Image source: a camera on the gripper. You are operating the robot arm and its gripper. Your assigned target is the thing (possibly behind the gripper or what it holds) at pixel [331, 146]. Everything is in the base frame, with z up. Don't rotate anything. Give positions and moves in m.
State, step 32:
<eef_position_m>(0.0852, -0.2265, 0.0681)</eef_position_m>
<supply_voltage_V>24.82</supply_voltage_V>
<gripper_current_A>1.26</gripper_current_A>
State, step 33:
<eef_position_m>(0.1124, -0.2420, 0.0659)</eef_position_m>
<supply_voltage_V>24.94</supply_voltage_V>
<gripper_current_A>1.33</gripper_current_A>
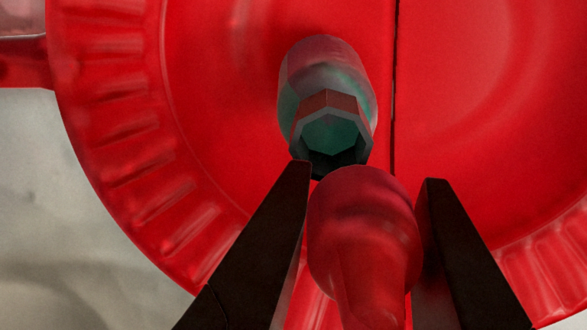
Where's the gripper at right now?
(0.1124, -0.2420, 0.0659)
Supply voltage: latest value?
24.94 V
